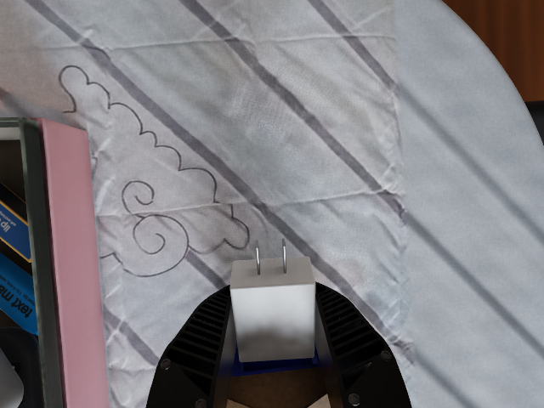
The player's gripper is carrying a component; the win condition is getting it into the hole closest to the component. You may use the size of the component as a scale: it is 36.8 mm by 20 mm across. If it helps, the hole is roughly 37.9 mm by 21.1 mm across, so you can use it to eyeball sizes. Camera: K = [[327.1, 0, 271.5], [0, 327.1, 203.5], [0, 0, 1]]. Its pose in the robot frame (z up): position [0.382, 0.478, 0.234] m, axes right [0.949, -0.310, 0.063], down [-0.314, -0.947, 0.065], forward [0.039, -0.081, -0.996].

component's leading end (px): [276, 344]
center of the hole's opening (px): [277, 352]
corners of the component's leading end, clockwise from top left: [241, 331], [309, 327], [314, 358], [239, 363]
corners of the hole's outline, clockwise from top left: [241, 342], [309, 334], [318, 363], [240, 372]
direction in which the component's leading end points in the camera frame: [0.05, 0.90, 0.44]
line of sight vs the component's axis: 40.5 degrees
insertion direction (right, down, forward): [0.06, 0.95, 0.29]
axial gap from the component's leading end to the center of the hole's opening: 4.8 mm
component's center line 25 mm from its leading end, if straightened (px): [273, 302]
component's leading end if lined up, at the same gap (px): [277, 344]
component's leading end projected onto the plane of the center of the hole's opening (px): [276, 352]
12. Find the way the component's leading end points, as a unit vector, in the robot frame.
[-0.22, -0.90, -0.38]
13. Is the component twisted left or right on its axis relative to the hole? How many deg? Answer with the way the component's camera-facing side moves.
3.1 degrees left
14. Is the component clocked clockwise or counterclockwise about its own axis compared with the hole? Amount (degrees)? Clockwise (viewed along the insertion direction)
3.1 degrees clockwise
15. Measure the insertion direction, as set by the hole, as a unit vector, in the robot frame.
[-0.23, -0.95, -0.23]
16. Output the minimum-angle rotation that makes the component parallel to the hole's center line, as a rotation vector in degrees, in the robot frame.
[-9, 2, 0]
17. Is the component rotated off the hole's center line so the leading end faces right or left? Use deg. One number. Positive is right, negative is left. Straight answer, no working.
-0.4
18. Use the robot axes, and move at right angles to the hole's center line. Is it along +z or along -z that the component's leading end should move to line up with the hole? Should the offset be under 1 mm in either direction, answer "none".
none
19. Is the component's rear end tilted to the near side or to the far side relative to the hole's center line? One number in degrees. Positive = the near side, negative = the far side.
9.1
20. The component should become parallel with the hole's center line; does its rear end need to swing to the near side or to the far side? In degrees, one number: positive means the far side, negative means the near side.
9.1
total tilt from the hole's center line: 9.1 degrees
